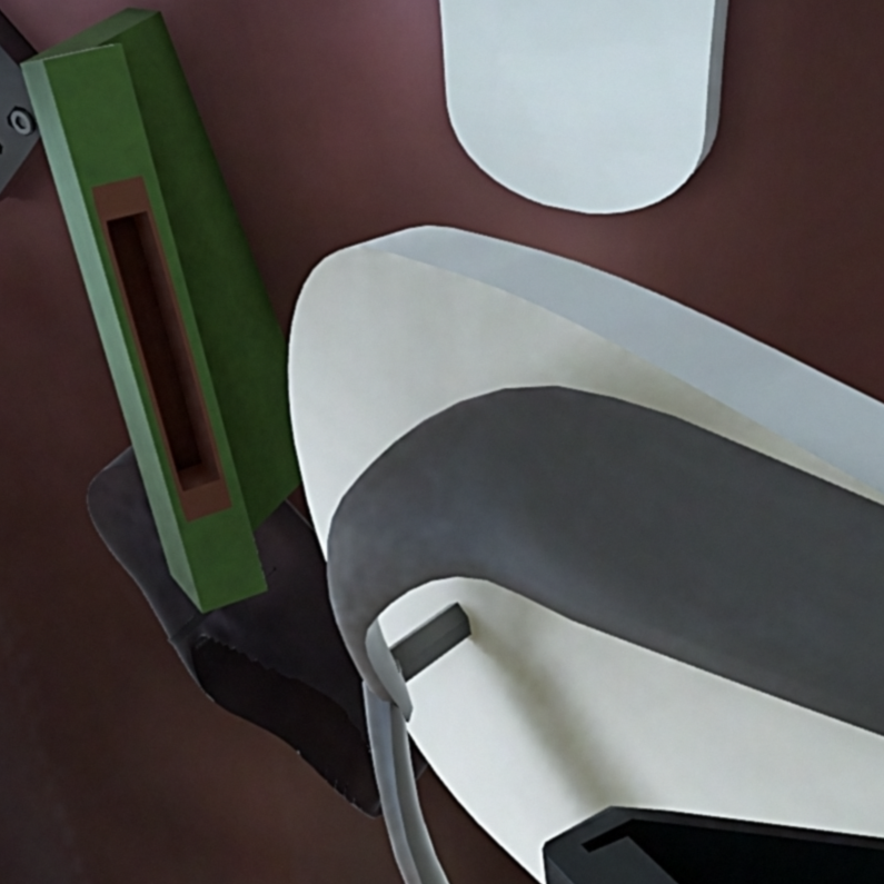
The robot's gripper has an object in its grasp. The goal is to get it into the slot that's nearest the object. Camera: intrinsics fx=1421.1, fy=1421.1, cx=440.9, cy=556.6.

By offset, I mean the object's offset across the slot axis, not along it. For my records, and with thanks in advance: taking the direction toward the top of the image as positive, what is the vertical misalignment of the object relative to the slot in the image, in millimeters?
+8 mm

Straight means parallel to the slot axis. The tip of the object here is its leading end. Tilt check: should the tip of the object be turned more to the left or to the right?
right

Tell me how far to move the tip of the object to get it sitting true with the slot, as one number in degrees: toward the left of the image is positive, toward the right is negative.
-7°

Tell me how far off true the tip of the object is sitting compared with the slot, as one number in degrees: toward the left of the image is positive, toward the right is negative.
7°

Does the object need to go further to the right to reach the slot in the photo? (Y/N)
Y

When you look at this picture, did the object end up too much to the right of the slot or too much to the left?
left

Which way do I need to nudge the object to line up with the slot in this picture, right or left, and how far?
Right, 11 mm

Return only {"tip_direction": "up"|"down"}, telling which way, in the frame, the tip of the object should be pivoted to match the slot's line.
{"tip_direction": "down"}
